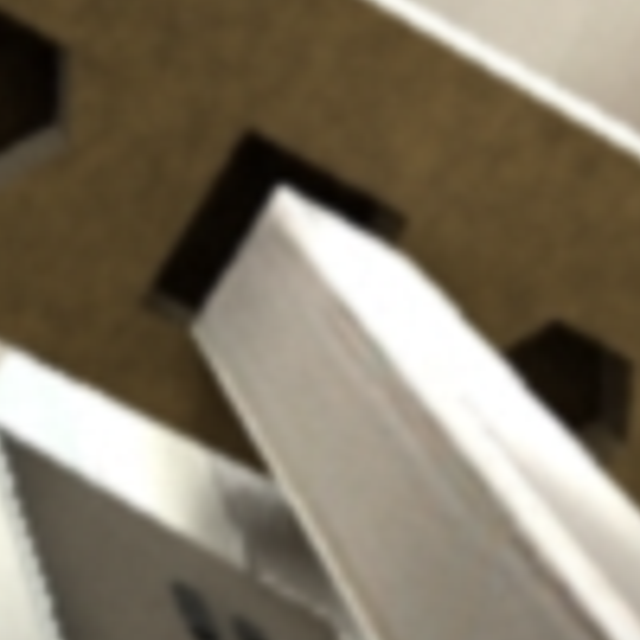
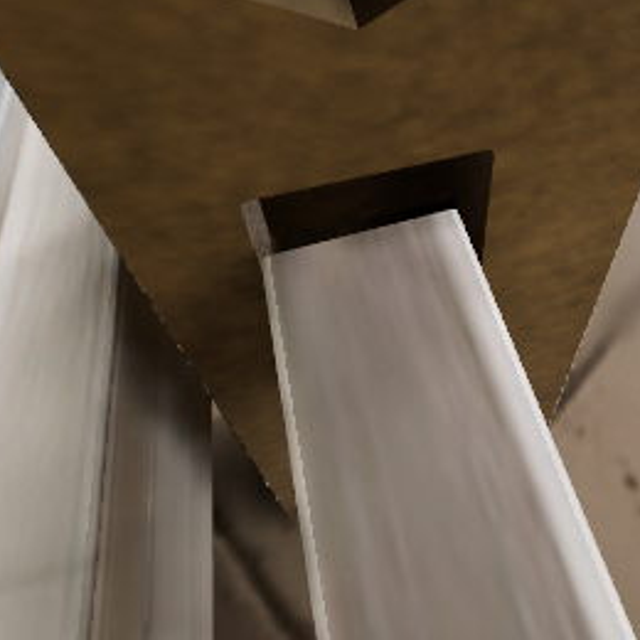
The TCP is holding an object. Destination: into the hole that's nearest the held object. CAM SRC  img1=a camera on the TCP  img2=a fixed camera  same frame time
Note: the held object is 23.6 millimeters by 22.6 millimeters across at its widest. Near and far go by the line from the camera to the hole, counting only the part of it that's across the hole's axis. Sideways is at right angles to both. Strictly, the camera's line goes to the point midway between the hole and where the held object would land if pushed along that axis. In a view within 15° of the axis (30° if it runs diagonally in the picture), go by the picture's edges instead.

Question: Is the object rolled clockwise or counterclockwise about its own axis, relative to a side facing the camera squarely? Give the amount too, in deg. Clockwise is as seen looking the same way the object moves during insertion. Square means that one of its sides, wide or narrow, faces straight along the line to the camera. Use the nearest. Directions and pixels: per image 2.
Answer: clockwise, 4.9°
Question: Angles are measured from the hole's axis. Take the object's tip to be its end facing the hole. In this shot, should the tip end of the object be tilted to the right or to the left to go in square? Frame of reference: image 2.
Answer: It should be tilted to the right.
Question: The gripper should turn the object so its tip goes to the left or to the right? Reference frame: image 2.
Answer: So the tip goes to the right.
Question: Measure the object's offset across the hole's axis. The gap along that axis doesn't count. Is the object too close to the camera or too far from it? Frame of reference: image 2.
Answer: Too far
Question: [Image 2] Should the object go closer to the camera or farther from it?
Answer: Closer
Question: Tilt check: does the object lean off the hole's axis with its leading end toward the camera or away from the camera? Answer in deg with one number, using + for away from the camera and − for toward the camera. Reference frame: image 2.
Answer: 0.0
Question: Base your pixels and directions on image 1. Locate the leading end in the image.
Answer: (302, 295)
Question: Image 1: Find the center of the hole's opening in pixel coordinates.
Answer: (276, 261)
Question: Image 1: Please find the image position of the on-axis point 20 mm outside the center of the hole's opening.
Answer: (304, 307)
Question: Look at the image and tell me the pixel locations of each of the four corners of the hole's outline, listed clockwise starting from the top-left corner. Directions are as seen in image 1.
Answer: (246, 126), (411, 218), (305, 393), (137, 305)
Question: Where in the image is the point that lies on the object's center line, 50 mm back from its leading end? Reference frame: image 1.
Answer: (389, 414)
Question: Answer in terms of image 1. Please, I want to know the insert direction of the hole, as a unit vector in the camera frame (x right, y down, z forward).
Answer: [-0.26, -0.12, 0.96]
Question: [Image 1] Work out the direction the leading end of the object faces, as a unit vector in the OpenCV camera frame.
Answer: [-0.27, -0.09, 0.96]
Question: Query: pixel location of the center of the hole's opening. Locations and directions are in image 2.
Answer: (379, 243)
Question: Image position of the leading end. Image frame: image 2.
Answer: (368, 281)
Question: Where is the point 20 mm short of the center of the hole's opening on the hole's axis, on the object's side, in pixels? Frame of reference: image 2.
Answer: (419, 400)
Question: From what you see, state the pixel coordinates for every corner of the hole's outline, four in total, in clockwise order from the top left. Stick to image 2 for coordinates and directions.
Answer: (238, 202), (495, 148), (480, 272), (281, 324)
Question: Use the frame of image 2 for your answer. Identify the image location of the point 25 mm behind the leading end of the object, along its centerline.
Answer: (424, 488)
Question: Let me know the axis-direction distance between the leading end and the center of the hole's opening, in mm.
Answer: 2 mm
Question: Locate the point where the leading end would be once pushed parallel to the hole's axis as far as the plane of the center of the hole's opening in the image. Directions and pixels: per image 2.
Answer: (365, 269)
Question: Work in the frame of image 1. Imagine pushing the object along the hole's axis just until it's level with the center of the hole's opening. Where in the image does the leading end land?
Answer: (299, 291)
